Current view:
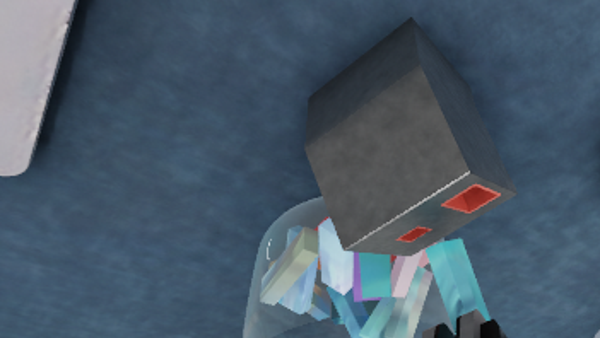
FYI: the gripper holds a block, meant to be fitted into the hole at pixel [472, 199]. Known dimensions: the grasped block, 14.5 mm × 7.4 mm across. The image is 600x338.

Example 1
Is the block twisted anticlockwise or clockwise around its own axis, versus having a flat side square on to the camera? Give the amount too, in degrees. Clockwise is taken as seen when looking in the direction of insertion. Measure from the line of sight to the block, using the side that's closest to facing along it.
33 deg anticlockwise

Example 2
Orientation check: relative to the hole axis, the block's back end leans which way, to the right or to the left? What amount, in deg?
4 deg left

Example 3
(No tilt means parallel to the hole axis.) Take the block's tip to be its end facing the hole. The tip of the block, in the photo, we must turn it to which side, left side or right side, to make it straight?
left

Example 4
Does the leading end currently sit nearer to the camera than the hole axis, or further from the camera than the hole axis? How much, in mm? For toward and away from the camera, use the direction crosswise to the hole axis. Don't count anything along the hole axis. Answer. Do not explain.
8.3 mm further

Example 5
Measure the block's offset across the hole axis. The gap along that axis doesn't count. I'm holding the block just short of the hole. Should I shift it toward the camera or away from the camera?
I should shift it toward the camera.

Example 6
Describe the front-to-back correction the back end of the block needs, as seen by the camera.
Leaning toward the camera

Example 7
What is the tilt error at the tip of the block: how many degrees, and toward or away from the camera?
11° toward the camera

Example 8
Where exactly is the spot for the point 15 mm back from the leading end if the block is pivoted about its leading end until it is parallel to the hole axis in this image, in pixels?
(459, 280)

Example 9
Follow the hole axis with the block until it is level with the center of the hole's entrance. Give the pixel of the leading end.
(435, 224)

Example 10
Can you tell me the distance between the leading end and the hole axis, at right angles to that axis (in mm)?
17.6
